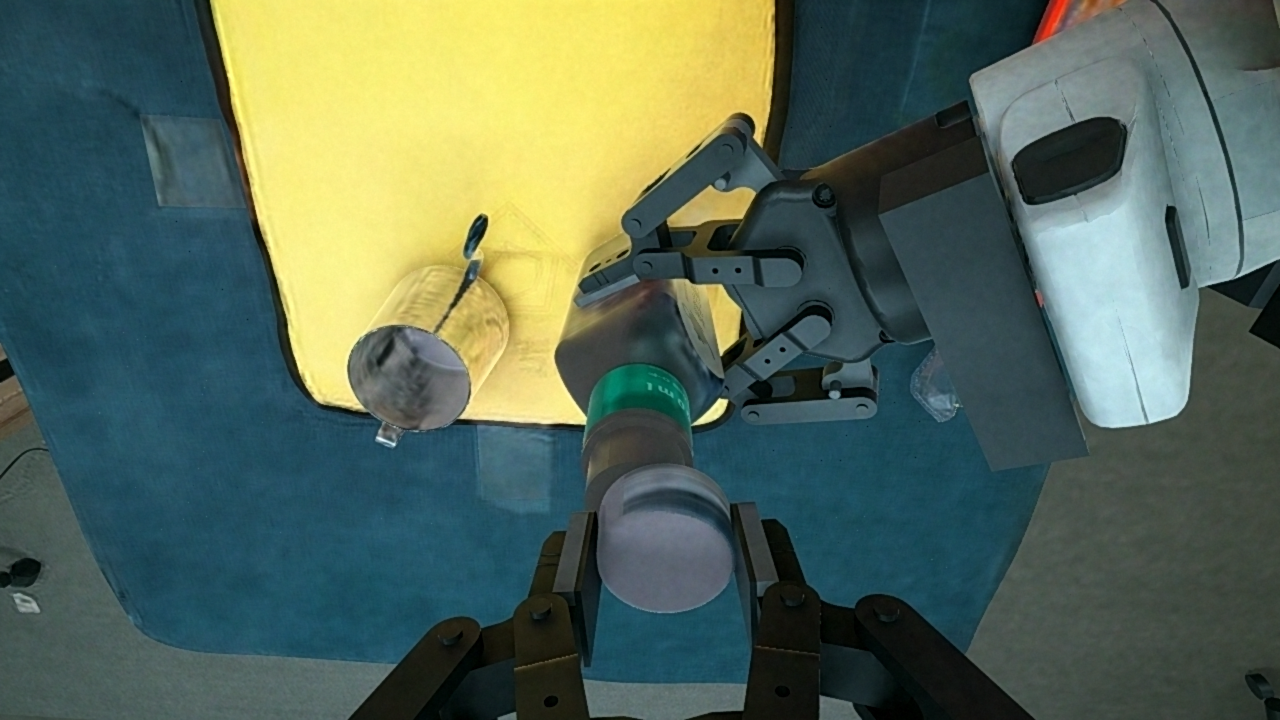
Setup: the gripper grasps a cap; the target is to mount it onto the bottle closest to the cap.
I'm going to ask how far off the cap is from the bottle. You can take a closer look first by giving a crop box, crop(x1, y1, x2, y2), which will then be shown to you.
crop(500, 330, 800, 630)
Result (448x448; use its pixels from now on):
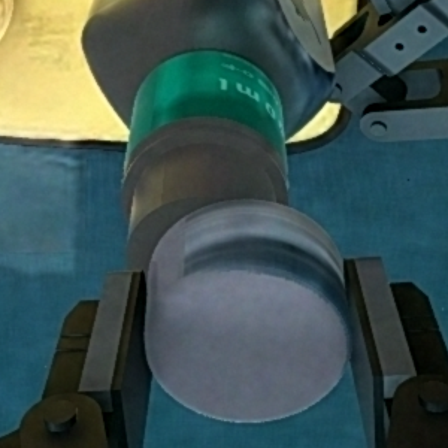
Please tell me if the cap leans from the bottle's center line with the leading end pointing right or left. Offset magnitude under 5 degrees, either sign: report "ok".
ok
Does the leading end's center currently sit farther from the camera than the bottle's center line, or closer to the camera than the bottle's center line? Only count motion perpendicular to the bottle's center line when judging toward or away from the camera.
farther
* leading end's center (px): (245, 277)
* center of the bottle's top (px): (202, 260)
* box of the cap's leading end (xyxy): [149, 198, 343, 350]
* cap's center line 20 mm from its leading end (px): (248, 350)
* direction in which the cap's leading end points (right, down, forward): [0.01, -0.45, 0.89]
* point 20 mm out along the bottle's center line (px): (199, 331)
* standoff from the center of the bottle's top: 3.3 mm
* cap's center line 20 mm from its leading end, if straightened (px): (246, 352)
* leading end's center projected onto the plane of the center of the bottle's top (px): (245, 267)
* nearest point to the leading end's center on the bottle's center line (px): (202, 270)
